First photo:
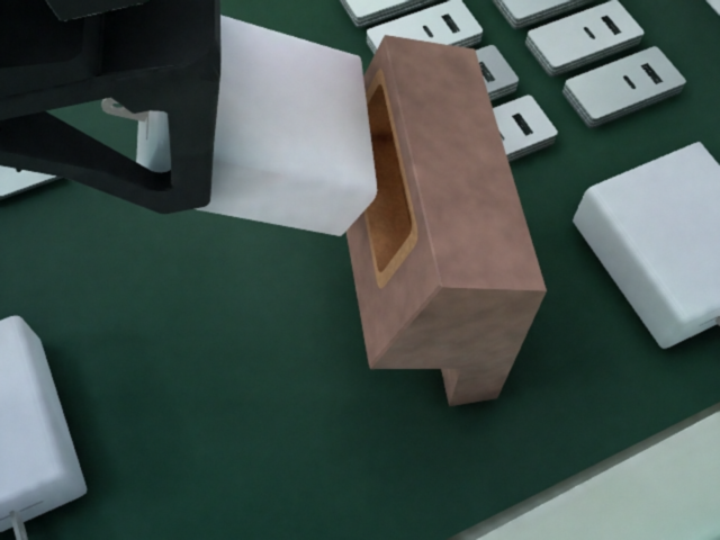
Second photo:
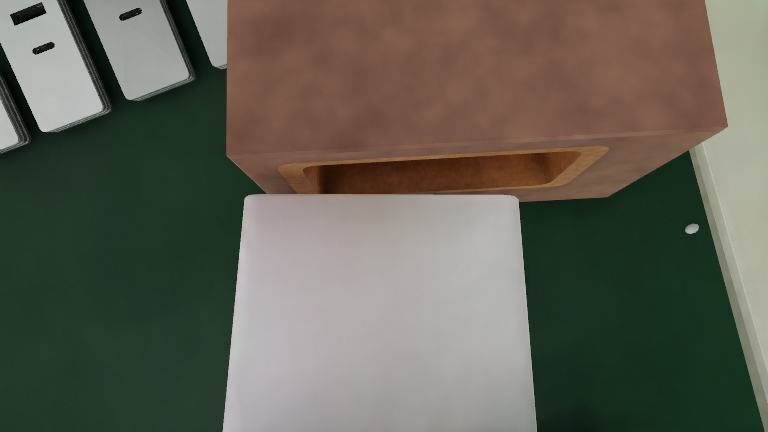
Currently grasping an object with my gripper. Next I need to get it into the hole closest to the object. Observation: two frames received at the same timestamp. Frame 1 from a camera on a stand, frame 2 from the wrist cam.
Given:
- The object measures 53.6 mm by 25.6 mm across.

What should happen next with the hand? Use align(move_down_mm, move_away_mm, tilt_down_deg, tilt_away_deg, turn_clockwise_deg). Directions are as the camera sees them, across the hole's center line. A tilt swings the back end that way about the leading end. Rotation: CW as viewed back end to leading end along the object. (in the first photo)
align(8.8, -8.8, 7, 4, -2)
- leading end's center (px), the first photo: (349, 145)
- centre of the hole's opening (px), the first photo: (380, 177)
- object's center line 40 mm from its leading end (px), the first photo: (225, 115)
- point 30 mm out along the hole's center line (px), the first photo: (284, 168)
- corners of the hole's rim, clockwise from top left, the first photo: (381, 79), (413, 229), (379, 276), (352, 133)
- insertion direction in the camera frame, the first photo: [0.93, 0.04, 0.37]
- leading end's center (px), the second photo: (381, 215)
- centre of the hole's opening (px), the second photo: (437, 176)
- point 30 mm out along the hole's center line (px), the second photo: (448, 319)
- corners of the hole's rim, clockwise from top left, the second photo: (299, 166), (587, 150), (548, 184), (320, 197)
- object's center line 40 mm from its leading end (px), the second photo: (380, 415)
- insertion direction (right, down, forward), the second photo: [-0.05, -0.98, 0.19]
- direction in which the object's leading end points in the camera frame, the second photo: [0.00, -0.95, 0.31]
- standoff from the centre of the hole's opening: 7.4 mm
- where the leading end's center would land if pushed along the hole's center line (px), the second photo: (380, 181)
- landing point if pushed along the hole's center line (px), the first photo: (372, 147)
